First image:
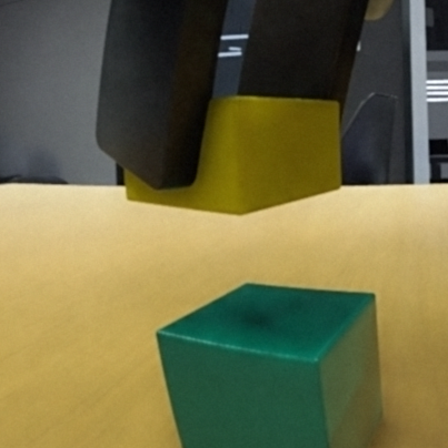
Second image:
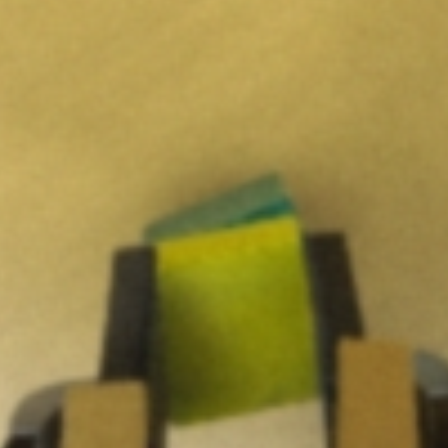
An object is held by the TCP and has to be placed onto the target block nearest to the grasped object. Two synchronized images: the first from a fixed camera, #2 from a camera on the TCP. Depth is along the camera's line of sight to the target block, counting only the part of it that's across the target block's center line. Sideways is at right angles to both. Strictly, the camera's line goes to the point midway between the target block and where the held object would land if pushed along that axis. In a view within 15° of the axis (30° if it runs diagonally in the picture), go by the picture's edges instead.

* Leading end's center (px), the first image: (234, 196)
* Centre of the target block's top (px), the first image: (273, 312)
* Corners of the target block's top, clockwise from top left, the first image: (151, 330), (245, 281), (377, 291), (318, 360)
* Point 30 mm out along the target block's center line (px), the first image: (261, 128)
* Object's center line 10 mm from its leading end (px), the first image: (231, 134)
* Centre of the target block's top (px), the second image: (243, 298)
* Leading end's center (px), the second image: (234, 304)
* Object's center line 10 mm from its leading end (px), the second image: (235, 324)
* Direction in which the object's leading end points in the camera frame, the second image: [-0.01, -0.16, 0.99]
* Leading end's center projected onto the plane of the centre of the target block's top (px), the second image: (229, 273)
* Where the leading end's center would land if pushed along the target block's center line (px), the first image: (244, 310)

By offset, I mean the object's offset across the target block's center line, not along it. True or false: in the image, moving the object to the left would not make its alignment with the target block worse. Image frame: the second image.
False

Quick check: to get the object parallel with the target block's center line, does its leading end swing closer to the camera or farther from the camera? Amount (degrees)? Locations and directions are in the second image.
Farther, 1.2 degrees

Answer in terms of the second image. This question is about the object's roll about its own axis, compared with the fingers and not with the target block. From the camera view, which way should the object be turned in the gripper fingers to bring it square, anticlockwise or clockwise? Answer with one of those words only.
clockwise

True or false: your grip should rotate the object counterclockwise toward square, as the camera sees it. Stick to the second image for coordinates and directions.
False

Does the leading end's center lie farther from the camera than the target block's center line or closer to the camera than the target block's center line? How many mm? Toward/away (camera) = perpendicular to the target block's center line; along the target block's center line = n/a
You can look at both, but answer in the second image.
Closer, 4.9 mm

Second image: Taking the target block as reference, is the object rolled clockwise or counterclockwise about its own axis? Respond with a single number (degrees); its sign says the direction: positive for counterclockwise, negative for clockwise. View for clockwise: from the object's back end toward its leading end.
-10.8

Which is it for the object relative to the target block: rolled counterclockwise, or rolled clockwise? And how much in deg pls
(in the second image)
Clockwise, 10.8 degrees

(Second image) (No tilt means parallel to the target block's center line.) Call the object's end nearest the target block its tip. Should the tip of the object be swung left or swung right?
It should be swung left.

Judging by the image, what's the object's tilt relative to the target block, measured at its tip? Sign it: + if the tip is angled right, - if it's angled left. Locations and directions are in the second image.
2.0°

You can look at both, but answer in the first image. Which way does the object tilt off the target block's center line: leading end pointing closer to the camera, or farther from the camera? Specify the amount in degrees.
Farther, 2.2 degrees
